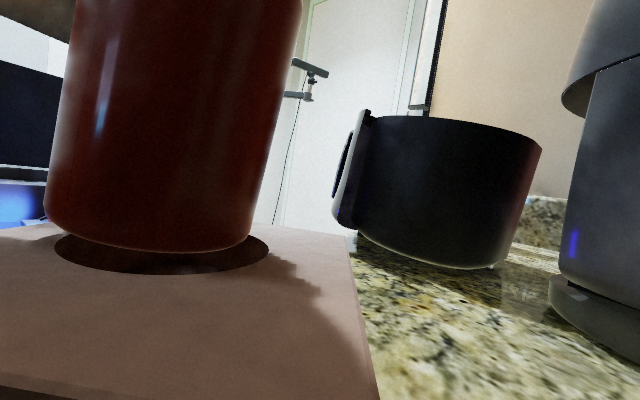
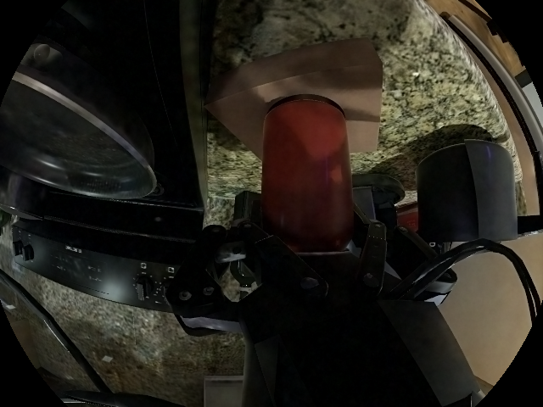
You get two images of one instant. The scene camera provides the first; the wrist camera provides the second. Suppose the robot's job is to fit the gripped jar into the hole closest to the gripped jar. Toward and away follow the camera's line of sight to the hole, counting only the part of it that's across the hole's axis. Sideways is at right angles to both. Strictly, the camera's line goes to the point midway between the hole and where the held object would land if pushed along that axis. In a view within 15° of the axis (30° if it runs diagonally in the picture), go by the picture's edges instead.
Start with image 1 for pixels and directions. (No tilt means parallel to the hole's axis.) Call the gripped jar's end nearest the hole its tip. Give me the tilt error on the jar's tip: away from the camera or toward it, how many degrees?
Away from the camera, 5°
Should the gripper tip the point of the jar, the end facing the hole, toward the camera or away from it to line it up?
Toward the camera
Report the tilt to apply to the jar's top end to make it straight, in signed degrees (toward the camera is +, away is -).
-5°
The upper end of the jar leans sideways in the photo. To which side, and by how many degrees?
Right, 5°
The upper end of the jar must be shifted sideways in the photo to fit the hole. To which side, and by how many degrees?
Left, 5°
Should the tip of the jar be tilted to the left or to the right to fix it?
The tip should be tilted to the right.
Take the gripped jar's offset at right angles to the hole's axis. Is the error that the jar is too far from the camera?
Yes
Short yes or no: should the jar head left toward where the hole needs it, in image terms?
No
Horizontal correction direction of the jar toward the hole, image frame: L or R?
R
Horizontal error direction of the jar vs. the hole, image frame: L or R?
L
